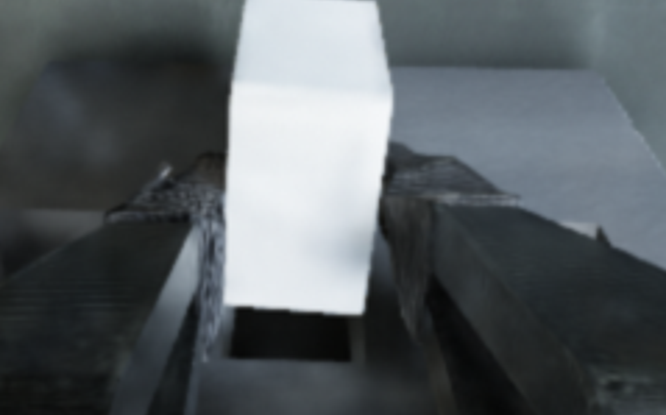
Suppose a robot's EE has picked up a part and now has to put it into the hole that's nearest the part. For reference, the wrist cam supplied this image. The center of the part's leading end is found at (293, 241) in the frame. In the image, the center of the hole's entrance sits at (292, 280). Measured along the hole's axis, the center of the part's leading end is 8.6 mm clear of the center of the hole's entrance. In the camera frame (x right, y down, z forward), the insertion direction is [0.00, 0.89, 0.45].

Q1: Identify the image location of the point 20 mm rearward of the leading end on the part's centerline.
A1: (302, 142)
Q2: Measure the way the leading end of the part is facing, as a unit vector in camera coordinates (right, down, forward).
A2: [-0.06, 0.89, 0.45]
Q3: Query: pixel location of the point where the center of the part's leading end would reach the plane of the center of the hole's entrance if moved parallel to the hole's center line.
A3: (292, 280)
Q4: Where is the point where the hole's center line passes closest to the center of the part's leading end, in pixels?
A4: (293, 241)
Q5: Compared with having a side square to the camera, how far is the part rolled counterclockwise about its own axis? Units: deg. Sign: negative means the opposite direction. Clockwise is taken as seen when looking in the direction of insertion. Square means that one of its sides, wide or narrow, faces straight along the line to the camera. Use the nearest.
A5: 2
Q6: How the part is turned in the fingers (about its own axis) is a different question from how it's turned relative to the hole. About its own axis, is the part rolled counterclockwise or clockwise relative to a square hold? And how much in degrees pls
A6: clockwise, 3 deg
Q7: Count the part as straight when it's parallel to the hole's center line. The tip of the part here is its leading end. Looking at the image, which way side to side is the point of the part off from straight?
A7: Left
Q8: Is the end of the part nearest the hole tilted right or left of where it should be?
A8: left
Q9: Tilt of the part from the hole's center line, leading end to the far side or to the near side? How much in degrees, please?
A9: 0 deg
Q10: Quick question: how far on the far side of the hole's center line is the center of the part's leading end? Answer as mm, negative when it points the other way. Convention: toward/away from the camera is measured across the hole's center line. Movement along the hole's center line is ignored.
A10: 0.0
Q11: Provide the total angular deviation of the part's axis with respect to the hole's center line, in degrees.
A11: 3 deg
